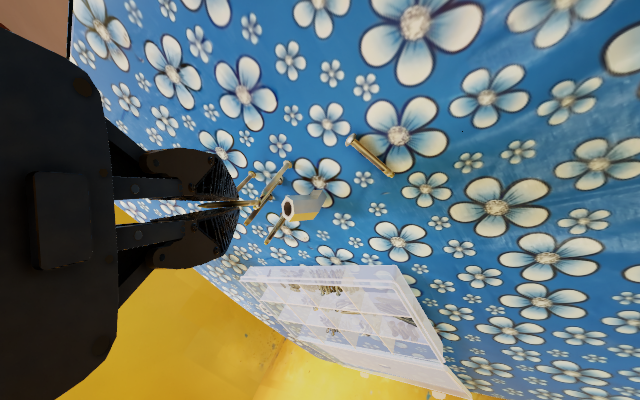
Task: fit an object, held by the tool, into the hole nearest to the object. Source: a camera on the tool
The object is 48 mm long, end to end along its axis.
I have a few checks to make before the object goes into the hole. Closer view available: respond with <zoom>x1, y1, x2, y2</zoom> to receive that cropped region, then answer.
<zoom>210, 150, 310, 250</zoom>
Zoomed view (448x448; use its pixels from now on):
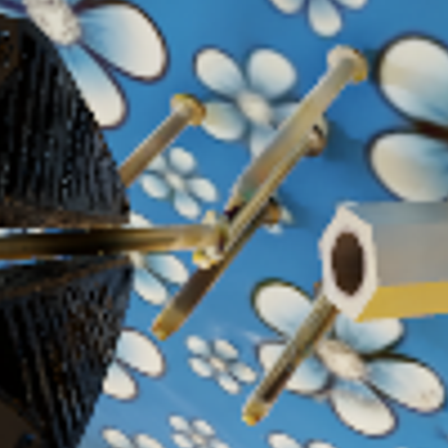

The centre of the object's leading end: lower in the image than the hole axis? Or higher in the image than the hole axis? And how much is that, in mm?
7.1 mm higher

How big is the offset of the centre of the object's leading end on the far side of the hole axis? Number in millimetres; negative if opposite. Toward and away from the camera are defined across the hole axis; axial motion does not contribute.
-1.7

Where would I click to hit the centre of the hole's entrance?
(347,263)

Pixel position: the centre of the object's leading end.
(225,233)

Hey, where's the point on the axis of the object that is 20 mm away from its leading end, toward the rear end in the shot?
(116,240)

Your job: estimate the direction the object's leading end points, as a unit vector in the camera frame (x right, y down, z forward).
[0.83, -0.05, 0.56]

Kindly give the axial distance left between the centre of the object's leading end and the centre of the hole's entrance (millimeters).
27.0

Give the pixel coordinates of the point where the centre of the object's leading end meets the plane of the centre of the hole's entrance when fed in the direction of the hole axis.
(350,228)

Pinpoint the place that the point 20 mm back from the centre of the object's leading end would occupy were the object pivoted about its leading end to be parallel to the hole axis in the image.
(119,239)

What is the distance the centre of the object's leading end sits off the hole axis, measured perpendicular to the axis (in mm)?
7.3

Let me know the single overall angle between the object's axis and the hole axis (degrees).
4
